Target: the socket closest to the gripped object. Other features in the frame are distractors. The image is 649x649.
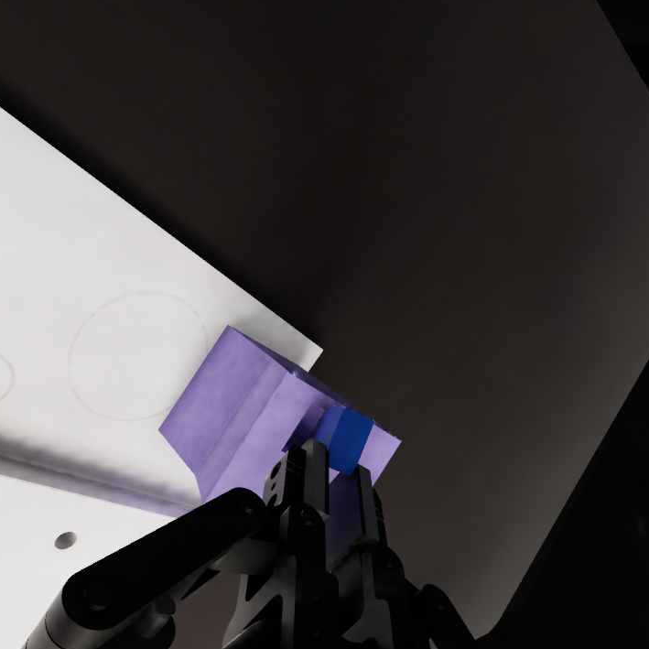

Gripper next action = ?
Swing the gripped object's rear end 12 degrees down in the image, pivoting on its leading end. Roll it 7 degrees clockwise, as seen from its rear end. Shift the gripped object 4.3 mm left and 1.4 mm down in the image. Then push it straight in.

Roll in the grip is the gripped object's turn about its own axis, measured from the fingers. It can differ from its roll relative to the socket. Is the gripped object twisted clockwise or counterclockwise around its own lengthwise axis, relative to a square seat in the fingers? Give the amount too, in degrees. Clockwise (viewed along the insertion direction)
Counterclockwise, 7 degrees

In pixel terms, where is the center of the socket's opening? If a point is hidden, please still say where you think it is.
x=310, y=434

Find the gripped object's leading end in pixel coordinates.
x=325, y=434

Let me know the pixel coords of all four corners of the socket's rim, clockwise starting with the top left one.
x=312, y=402, x=339, y=418, x=309, y=465, x=281, y=450

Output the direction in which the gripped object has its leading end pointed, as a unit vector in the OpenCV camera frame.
[-0.32, -0.01, 0.95]

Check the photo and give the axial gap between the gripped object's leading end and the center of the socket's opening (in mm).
4.9 mm

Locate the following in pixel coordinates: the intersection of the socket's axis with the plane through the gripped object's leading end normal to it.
x=314, y=438

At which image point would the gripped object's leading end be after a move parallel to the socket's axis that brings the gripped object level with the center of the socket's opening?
x=321, y=430

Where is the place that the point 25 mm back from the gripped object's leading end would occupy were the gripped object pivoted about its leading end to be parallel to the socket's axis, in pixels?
x=348, y=457
